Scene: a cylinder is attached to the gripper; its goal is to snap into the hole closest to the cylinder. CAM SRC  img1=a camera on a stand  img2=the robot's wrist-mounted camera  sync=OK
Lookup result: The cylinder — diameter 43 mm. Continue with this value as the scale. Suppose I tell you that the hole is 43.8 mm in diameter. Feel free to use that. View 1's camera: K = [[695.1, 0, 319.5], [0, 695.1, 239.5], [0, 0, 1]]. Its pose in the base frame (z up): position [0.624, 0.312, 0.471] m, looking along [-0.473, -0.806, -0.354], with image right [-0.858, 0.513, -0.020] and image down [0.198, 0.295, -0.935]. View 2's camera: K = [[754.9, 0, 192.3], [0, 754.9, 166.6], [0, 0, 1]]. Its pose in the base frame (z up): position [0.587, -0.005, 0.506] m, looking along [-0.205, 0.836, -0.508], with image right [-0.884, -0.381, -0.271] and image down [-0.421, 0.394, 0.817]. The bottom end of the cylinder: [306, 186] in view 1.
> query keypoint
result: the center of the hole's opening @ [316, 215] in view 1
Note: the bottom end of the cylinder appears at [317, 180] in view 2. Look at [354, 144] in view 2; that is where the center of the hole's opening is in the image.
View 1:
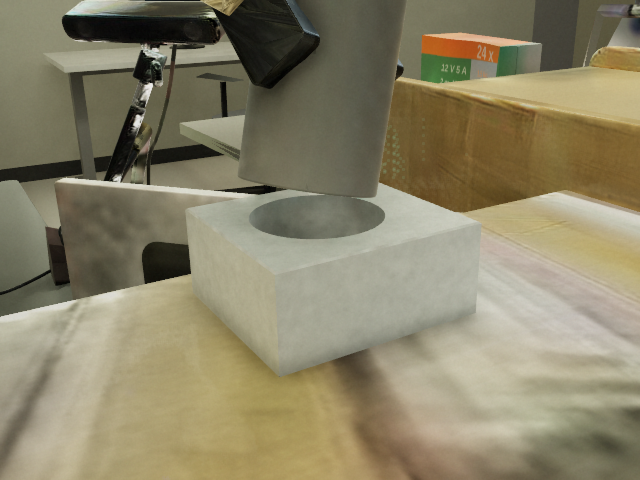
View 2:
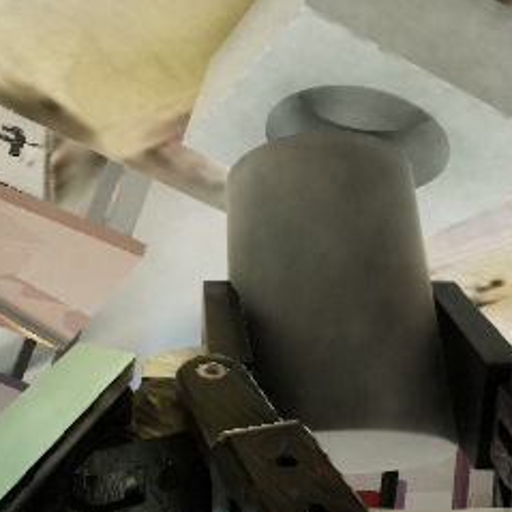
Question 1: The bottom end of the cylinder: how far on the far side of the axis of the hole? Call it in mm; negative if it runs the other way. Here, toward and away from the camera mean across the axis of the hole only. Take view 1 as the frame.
-6
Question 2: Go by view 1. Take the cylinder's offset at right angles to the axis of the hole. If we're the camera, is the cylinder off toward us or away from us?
toward us
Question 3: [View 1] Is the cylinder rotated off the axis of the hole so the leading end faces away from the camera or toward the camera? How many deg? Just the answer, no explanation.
toward, 12 deg
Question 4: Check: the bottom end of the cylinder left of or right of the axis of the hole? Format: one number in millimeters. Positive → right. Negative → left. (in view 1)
-3
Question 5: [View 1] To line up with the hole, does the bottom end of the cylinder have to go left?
no
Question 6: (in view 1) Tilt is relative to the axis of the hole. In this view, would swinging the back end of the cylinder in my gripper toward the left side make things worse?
No
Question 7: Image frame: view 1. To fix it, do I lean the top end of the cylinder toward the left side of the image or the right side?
Left side
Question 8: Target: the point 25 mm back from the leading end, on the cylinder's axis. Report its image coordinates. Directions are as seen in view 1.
[318, 104]
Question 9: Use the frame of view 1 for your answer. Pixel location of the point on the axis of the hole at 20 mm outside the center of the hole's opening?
[315, 154]
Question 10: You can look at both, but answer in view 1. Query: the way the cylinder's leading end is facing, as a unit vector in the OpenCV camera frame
[-0.15, 0.98, 0.15]
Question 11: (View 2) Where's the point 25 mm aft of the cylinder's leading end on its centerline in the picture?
[326, 279]
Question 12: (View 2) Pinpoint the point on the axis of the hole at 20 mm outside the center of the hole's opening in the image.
[340, 215]
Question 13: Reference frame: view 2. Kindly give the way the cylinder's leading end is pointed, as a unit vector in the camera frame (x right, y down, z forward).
[0.01, -0.85, 0.52]
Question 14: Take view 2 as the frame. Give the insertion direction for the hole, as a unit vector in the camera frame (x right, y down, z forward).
[0.27, -0.82, 0.51]
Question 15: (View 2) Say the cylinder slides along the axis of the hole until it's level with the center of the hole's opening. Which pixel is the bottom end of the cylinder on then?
[326, 141]
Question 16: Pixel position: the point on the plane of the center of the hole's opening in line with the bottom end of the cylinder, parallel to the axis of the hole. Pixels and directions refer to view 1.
[307, 221]
